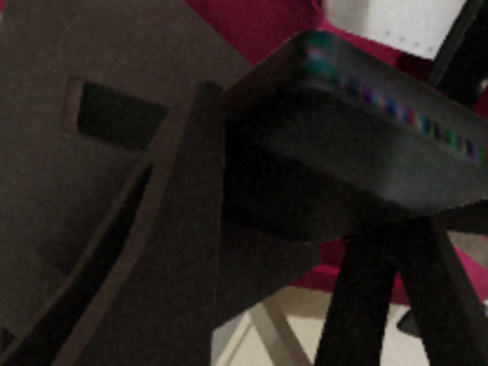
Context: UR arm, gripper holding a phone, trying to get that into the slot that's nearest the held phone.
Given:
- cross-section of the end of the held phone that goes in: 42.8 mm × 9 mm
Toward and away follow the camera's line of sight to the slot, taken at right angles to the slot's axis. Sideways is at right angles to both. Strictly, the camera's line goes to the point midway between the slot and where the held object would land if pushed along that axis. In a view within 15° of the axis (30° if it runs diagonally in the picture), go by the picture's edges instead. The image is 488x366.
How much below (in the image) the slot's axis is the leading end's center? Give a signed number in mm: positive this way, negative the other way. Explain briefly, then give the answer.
Leading end at (233, 203), slot at (178, 137)
Gap along the axis ≈ 5.2 mm
Pushed straight in, it lands at (220, 212)
Its miss has a component of 84.6 px toward the bottom of the picture
Scale that way ≈ 4.35 px/mm
Offset = 84.6 / 4.35 = 19.4 mm
So: +19.4
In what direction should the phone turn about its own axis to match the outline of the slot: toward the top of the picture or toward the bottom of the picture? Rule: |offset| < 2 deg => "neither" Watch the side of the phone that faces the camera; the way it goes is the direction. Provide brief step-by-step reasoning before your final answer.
Across its leading end, its midline runs from (230, 223) to (236, 185)
Matched to the slot, that would run from (231, 223) to (234, 184)
So it's rolled about 6° toward the top of the picture
So: down
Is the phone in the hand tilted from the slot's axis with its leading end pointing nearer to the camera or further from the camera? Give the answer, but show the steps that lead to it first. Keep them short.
If it were straight, the phone would be seen about 43° from end-on
It's seen about 33° from end-on
Its tail end leans 43 - 33 = 10° nearer to the camera, so its leading end points further from the camera
So: further
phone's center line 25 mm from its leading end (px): (301, 172)
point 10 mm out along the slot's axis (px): (201, 115)
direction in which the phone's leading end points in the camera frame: [-0.54, 0.32, 0.78]
